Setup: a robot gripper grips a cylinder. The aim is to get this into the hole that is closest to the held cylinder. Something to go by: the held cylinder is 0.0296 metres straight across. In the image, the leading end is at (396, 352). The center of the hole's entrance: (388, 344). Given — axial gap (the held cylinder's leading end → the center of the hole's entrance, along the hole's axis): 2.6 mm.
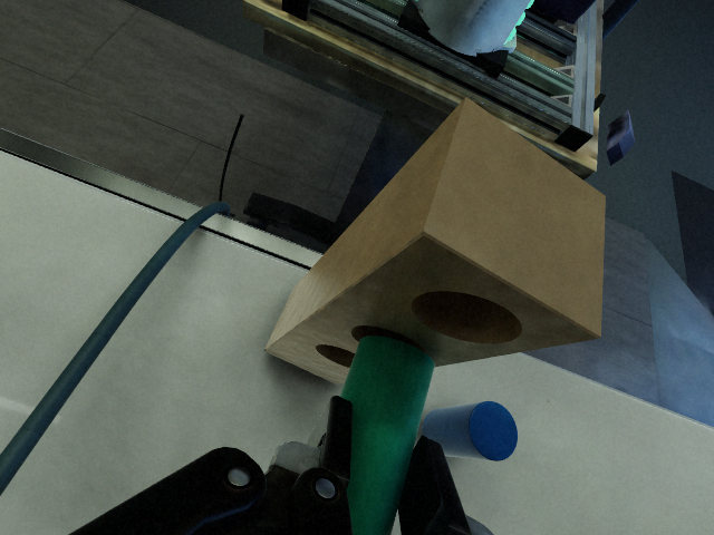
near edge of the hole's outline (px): (391, 330)
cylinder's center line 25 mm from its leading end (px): (376, 418)
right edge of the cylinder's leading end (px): (434, 365)
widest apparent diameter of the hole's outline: 80 px
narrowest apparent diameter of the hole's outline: 25 px
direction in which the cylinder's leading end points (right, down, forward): [0.34, -0.82, 0.46]
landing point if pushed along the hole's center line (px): (398, 346)
